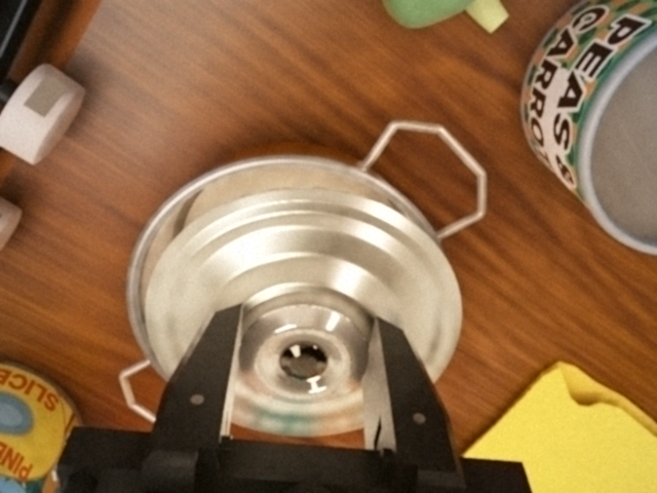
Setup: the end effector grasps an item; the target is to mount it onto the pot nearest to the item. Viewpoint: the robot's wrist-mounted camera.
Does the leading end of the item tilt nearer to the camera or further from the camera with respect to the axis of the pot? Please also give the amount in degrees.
4° nearer
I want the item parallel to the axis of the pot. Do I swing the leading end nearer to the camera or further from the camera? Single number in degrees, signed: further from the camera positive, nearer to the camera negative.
4
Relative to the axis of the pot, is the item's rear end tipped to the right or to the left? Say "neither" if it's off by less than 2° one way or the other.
neither
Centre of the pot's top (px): (290, 309)
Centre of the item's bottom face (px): (304, 324)
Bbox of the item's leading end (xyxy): [147, 184, 459, 432]
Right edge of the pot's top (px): (451, 314)
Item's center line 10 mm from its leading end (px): (303, 347)
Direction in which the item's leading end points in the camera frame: [-0.02, -0.53, 0.85]
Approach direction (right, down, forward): [-0.02, -0.46, 0.89]
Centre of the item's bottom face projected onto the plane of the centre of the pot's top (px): (304, 309)
